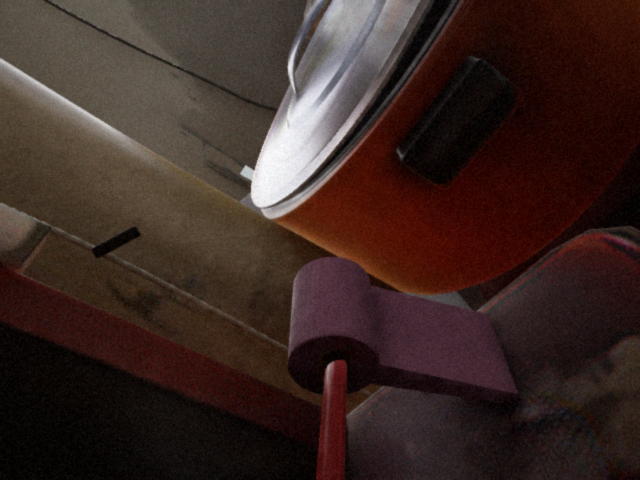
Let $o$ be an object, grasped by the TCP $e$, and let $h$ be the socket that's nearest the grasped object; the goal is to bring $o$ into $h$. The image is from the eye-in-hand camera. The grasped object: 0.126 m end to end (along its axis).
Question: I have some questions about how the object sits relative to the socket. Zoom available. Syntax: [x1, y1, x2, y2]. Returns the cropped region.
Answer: [200, 200, 480, 480]
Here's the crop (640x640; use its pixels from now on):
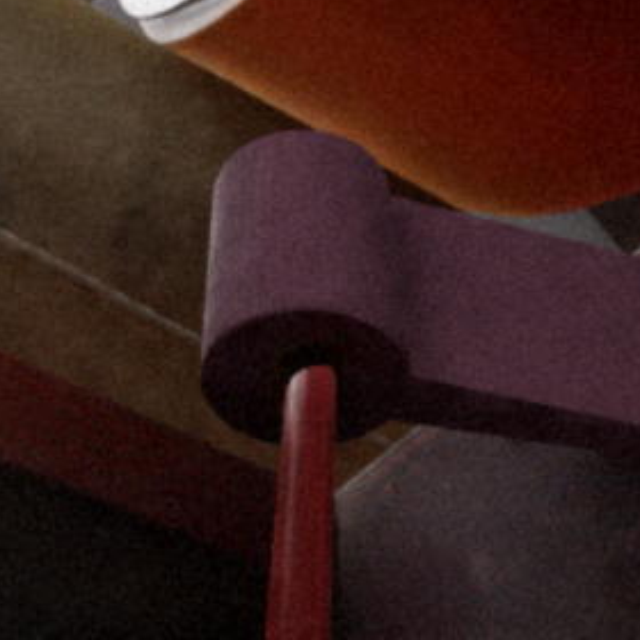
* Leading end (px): [310, 385]
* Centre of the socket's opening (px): [305, 382]
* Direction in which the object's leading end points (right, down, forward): [0.06, -0.68, 0.73]
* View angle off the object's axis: 58 degrees
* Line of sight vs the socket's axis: 50 degrees
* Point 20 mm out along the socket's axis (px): [307, 491]
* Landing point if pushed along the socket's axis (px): [308, 336]
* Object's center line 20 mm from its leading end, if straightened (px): [313, 505]

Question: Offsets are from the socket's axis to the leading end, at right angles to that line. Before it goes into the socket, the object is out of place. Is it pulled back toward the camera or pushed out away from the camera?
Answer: Pulled back

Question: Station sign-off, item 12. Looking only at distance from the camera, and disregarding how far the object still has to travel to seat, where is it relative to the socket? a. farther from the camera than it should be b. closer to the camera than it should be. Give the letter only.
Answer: b

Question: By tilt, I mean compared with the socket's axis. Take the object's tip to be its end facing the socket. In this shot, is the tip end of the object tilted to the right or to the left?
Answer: It's tilted to the right.

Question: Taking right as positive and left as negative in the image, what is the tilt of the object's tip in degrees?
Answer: 4°

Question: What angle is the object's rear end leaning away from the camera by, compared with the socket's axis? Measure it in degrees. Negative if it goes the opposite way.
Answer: 7

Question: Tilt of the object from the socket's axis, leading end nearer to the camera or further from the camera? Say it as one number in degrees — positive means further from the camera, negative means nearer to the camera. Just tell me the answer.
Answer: -7

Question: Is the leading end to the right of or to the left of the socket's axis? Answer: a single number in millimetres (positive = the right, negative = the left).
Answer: 0.7
